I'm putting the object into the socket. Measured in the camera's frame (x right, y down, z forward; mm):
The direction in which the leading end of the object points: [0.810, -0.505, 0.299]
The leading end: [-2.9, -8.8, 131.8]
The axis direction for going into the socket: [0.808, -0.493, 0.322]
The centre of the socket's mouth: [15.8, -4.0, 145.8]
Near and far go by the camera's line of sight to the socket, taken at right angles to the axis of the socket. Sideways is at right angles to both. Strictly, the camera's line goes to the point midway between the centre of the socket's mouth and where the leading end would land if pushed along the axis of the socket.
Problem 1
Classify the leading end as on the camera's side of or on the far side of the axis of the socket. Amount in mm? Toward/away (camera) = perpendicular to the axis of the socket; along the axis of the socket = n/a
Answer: 9 mm to the camera's side

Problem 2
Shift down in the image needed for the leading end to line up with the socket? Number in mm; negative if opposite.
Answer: +14

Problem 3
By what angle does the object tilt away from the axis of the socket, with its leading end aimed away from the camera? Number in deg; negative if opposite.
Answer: -1

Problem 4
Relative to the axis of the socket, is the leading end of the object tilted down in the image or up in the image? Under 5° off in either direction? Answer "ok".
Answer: ok
